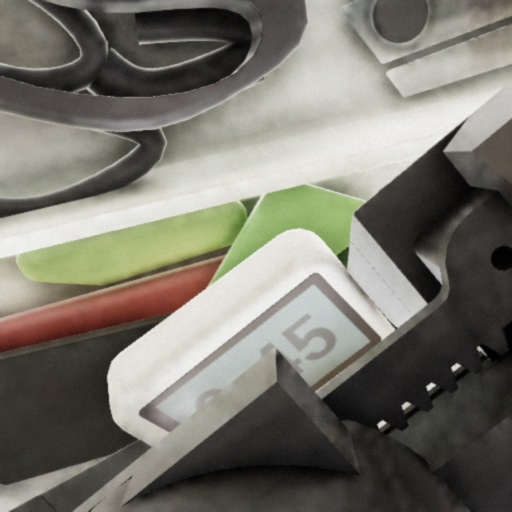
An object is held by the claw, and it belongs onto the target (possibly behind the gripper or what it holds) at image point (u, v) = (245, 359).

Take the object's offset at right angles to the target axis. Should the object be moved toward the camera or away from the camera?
away from the camera
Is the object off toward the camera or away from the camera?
toward the camera
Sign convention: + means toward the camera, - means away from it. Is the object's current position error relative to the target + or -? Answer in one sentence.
The error is +.
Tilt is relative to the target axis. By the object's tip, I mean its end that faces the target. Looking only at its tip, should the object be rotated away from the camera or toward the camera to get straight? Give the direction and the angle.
Away from the camera, 14°
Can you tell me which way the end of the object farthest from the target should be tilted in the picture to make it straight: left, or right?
Left
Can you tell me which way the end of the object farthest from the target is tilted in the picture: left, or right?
Right
